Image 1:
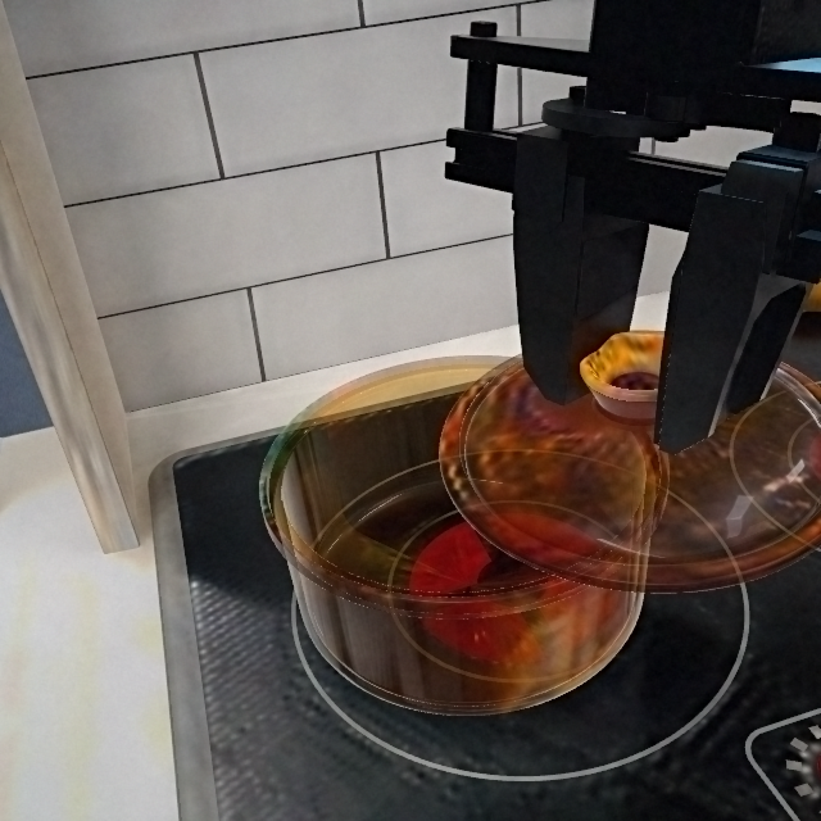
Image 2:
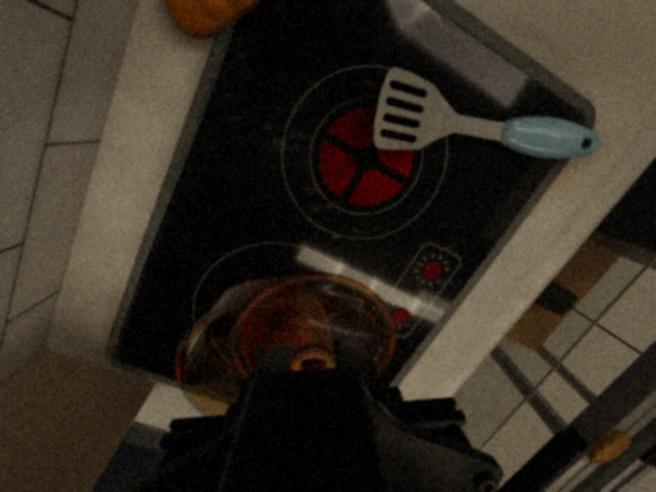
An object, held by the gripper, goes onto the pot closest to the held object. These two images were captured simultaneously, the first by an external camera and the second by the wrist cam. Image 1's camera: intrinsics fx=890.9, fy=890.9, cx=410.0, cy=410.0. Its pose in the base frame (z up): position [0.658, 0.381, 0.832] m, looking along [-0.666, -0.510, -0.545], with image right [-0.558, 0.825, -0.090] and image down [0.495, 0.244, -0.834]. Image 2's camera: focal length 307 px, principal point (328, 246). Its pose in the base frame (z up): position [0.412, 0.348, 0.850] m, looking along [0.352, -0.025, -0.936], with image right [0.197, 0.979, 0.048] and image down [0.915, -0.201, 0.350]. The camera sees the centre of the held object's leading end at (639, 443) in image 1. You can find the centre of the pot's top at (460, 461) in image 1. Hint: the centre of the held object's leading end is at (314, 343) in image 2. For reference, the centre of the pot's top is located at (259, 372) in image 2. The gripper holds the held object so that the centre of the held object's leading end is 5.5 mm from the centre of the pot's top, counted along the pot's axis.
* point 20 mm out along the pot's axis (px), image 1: (454, 384)
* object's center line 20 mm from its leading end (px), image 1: (642, 363)
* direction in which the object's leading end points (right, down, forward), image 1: [0.12, 0.81, 0.58]
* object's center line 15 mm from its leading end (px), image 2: (314, 365)
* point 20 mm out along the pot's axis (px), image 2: (252, 403)
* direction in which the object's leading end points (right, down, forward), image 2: [-0.06, -0.40, 0.91]
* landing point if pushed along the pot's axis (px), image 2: (314, 336)
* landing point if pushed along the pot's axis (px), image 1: (638, 464)
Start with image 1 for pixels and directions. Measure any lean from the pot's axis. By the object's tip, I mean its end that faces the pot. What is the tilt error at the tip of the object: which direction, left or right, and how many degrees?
Right, 2°
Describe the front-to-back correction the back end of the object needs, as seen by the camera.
Leaning away from the camera
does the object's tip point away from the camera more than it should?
yes
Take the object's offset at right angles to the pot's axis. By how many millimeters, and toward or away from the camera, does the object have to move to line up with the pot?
1.0 mm away from the camera.
